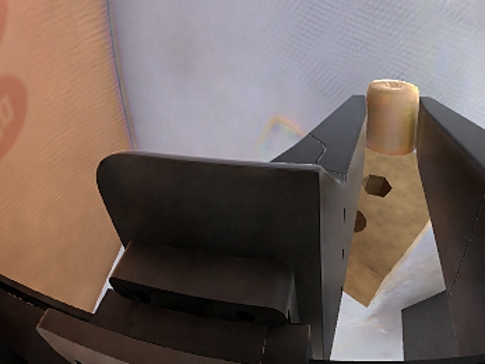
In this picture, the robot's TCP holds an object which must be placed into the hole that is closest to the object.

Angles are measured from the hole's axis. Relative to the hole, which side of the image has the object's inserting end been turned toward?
Right

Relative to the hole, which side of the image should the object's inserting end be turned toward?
Left

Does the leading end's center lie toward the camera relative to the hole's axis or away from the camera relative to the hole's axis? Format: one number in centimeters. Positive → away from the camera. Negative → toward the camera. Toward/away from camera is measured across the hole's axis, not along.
0.28

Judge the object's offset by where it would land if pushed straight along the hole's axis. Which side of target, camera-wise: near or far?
Far.

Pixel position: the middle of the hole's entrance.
x=343, y=216

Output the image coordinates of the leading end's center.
x=388, y=145

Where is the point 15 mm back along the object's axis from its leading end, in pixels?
x=392, y=100

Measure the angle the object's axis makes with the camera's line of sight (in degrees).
59°

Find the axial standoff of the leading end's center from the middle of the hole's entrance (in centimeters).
3.51 cm

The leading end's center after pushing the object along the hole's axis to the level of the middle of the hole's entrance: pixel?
x=363, y=217

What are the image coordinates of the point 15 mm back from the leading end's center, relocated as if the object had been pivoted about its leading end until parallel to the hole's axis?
x=401, y=105
